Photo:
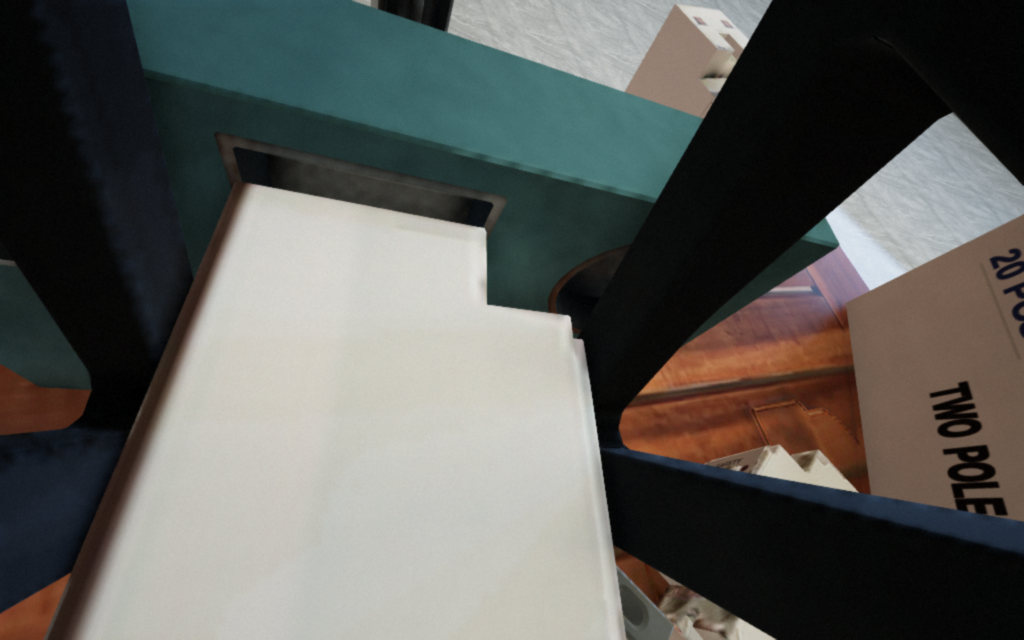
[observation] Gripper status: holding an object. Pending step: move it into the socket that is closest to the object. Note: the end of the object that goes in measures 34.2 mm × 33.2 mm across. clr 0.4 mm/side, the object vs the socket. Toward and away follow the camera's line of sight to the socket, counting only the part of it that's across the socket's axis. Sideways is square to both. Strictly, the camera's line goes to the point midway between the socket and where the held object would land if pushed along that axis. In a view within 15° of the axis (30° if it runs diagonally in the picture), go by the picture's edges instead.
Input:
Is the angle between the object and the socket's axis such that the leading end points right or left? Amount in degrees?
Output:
0.5° right
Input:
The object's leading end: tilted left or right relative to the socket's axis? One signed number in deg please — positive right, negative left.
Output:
+0.5
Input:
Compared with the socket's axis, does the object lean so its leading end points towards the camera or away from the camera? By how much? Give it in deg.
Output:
1.2° away
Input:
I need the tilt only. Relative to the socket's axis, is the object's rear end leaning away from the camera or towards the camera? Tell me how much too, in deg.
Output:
1.2° towards
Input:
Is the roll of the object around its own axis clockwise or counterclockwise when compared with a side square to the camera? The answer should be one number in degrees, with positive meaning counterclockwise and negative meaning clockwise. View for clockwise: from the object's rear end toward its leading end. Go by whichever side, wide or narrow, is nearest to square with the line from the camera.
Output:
+2.1
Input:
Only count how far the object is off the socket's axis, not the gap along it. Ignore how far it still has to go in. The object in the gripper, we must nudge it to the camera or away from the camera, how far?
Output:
To the camera, 2 mm.
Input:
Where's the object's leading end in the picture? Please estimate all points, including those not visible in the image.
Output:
(366, 270)
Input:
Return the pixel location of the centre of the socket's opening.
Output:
(368, 253)
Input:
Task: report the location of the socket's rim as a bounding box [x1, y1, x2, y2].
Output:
[232, 145, 493, 315]
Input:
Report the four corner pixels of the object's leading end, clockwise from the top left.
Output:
(238, 172), (486, 223), (442, 329), (272, 308)
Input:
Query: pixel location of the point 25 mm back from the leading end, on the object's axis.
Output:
(344, 411)
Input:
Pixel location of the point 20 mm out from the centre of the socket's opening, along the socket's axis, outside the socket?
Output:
(352, 362)
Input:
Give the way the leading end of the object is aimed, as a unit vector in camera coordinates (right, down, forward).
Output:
[-0.05, -0.86, 0.50]
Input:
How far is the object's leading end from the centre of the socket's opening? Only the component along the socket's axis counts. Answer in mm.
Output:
2 mm
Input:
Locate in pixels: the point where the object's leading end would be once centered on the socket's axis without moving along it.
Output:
(367, 262)
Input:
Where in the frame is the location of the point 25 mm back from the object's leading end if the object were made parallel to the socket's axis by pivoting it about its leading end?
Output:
(346, 412)
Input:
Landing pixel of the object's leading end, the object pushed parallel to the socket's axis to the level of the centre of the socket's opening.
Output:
(367, 262)
